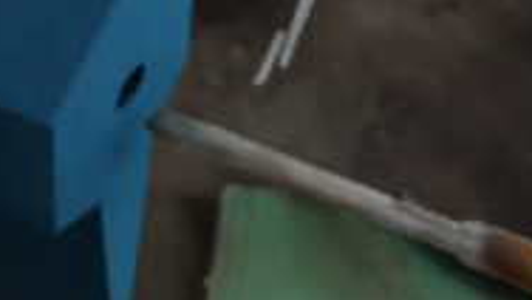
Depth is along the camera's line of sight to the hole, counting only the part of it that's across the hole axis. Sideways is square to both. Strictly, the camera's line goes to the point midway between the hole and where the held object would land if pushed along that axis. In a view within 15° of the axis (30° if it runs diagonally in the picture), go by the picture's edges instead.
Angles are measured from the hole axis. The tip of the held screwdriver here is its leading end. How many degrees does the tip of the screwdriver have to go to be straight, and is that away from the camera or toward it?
6°, toward the camera
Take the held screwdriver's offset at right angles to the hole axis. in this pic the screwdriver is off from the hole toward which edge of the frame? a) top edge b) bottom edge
b
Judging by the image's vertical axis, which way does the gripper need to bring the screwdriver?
Up
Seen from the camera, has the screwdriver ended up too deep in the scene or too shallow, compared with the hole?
Too deep
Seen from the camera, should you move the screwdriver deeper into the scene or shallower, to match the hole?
Shallower
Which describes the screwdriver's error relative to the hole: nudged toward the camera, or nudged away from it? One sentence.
It's nudged away from the camera.
